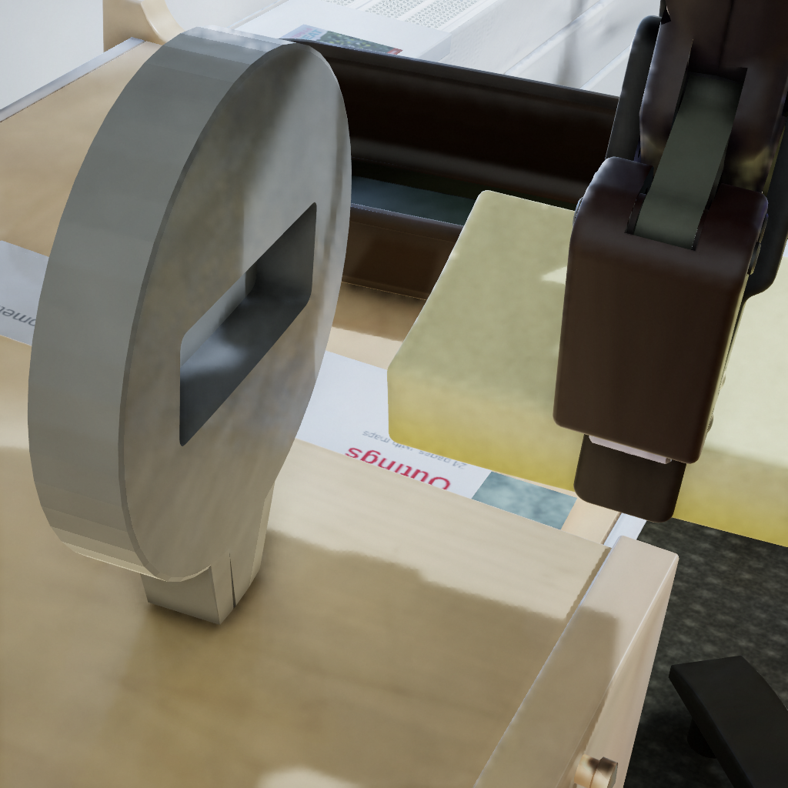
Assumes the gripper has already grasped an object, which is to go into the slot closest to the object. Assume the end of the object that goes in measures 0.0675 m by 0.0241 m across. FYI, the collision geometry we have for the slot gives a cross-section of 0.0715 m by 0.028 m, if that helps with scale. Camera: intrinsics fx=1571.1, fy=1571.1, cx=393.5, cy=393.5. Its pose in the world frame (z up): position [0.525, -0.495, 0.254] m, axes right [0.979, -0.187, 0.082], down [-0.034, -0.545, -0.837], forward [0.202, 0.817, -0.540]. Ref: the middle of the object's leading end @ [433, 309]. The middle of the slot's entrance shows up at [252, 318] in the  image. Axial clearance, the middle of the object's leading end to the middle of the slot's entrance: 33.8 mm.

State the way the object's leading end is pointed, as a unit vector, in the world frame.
[-0.86, 0.51, -0.02]

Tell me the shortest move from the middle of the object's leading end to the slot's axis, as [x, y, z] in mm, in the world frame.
[-13.3, -22.3, 1.7]

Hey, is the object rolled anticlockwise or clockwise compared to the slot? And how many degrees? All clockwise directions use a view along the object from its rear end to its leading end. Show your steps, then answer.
Across its leading end, its midline runs from [433, 345] to [433, 271]
Matched to the slot, that would run from [429, 351] to [437, 265]
So it's rolled about 13° anticlockwise
Answer: 13 degrees anticlockwise

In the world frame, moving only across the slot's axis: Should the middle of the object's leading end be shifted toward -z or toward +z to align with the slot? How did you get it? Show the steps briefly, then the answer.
Move toward the bottom of the picture ≈ 12.1 mm, along [-0.27, -0.45, -0.85]
Move away from the viewer ≈ -23.0 mm, along [0.44, 0.73, -0.52]
z: 12.1 × -0.85 + -23.0 × -0.52 = 1.7 mm
Answer: +z

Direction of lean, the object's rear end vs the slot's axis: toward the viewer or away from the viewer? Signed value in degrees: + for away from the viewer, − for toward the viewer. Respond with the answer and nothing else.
-1

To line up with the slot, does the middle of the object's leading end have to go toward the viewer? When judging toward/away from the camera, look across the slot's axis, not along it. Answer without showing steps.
yes

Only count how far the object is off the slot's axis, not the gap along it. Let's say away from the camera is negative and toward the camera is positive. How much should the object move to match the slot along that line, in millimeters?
+23.0 mm

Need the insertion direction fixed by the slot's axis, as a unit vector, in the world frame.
[-0.86, 0.51, 0.00]

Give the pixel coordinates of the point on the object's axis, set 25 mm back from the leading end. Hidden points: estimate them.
[537, 334]

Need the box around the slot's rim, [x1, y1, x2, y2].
[179, 198, 317, 453]

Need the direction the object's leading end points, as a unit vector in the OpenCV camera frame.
[-0.94, -0.24, 0.26]

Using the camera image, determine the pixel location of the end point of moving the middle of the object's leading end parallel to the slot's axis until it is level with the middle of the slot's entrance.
[298, 275]

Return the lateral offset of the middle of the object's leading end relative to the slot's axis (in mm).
26.0
